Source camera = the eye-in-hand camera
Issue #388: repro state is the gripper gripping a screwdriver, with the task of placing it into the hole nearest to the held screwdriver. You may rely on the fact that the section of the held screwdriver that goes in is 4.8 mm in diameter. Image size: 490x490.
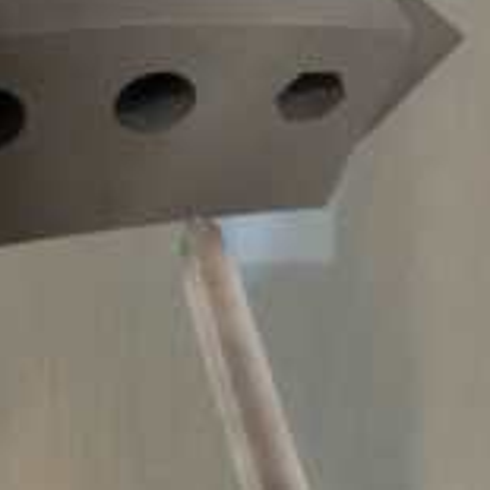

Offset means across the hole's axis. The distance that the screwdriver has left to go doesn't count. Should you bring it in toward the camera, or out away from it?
Out away from it
